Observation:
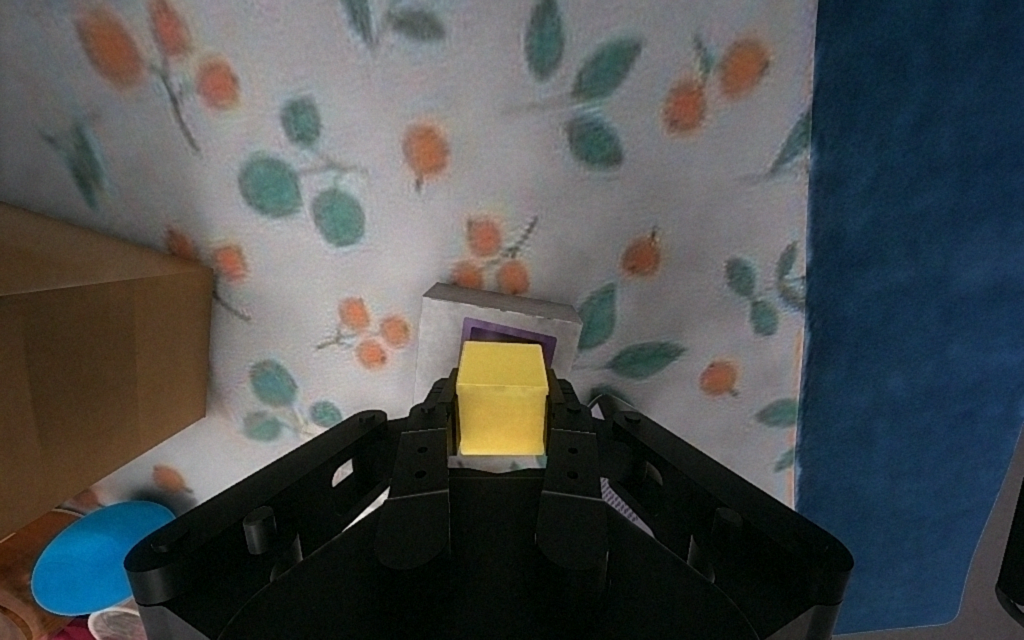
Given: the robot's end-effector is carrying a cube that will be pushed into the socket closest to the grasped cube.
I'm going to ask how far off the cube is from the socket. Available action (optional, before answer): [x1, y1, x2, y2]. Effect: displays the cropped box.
[430, 240, 610, 420]
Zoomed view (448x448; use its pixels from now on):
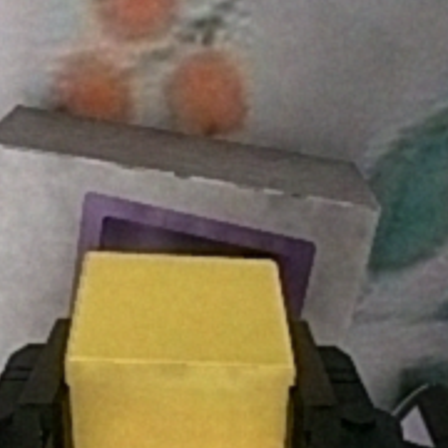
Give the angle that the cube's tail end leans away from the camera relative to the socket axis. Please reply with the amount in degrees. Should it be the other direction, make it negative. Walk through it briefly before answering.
Leading end at [182, 334]
30 mm back along its center line: [179, 438]
If it were straight, that would be at [176, 422]
The difference has a component of 16.5 px further from the camera
At about 5.25 px/mm, that's 16.5 / 5.25 = 3.1 mm
Its tail end leans asin(3.1 / 30) = 6° that way, so its leading end points nearer to the camera
Final answer: 6
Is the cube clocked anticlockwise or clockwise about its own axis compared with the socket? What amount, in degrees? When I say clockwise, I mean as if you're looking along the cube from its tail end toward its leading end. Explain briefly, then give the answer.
Across its leading end, its midline runs from [91, 335] to [274, 333]
Matched to the socket, that would run from [91, 321] to [272, 347]
So it's rolled about 10° anticlockwise
Final answer: 10 degrees anticlockwise
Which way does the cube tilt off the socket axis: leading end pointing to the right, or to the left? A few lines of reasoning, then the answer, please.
Leading end at [182, 334]
30 mm back along its center line: [179, 438]
If it were straight, that would be at [176, 422]
The difference has a component of 4.9 px to the right
At about 6.12 px/mm, that's 4.9 / 6.12 = 0.8 mm
Its tail end leans asin(0.8 / 30) = 2° that way, so its leading end points to the left
Final answer: Left
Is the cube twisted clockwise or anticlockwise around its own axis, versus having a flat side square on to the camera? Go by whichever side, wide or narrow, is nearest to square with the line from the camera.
Anticlockwise
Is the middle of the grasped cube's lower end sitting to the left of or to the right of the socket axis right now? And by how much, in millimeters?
0.1 mm right
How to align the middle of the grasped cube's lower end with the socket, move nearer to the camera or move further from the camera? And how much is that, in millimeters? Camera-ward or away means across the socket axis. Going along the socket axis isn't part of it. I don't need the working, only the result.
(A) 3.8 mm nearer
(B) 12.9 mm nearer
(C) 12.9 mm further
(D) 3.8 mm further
D
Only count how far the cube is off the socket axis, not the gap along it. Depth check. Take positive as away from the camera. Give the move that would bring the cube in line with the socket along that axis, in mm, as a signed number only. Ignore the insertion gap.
+3.8
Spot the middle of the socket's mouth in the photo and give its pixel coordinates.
[183, 322]
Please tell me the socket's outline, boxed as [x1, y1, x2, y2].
[77, 216, 295, 420]
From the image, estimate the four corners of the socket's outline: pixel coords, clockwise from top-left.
[102, 216], [295, 248], [257, 420], [77, 392]
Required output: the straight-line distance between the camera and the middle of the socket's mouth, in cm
17.6 cm
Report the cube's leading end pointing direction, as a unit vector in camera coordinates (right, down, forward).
[-0.01, -0.42, 0.91]
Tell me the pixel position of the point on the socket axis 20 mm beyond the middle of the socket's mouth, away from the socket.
[179, 371]
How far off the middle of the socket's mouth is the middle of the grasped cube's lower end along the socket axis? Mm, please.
12.6 mm
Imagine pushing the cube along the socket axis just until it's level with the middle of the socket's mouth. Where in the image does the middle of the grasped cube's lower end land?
[185, 306]
